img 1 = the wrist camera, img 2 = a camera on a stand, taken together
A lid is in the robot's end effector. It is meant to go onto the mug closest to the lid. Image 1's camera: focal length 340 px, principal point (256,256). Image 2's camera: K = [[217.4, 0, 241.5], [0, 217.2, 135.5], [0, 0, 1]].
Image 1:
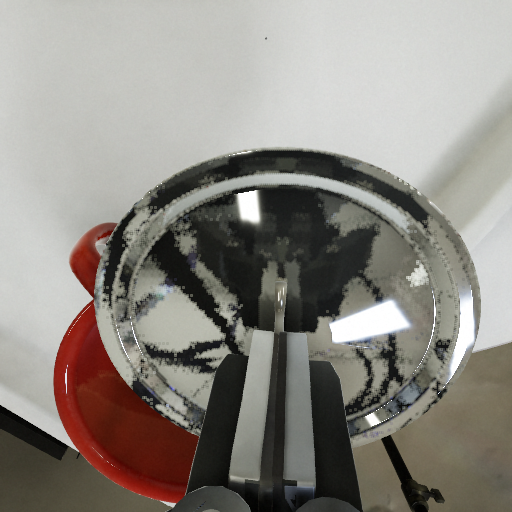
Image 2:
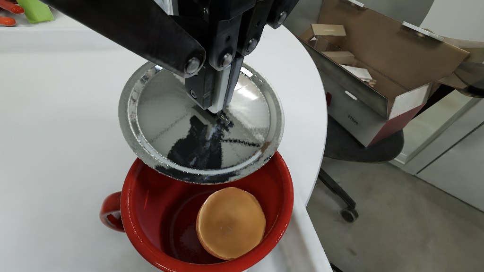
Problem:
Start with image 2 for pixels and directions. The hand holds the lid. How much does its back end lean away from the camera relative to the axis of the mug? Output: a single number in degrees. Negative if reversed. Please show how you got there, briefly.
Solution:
If it were straight, the lid would be seen about 48° from end-on
It's seen about 36° from end-on
Its back end leans 48 - 36 = 12° closer to the camera, so its leading end points farther from the camera
Final answer: -12
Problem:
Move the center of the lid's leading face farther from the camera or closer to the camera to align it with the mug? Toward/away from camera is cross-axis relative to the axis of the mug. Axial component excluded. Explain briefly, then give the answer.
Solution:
Image 2: leading end at (208,109), mug at (211,179)
Image 1: leading end at (278,330), mug at (187,400)
Let g be the gap along the axis, d the offset away from image 2's camera, and s the offset to the right in image 2
s ≈ -0.7 mm
In image 2 it looks 44.4 mm out along the axis: 0.5 g + 0.87 d = 44.4
In image 1 it looks -23.6 mm out along the axis: 0.63 g - 0.7 d + 0.33 s = -23.6
Solving: g = 12.0 mm, d = 44.2 mm
Final answer: Closer
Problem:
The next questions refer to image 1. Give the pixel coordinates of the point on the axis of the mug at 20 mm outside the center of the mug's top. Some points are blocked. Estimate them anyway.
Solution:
(172,447)
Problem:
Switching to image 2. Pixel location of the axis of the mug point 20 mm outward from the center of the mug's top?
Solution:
(211,158)
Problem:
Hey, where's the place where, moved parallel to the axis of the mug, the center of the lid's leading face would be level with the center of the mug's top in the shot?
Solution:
(208,122)
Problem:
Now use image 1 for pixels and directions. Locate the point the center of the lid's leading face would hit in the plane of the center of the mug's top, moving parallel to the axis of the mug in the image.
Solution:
(276,312)
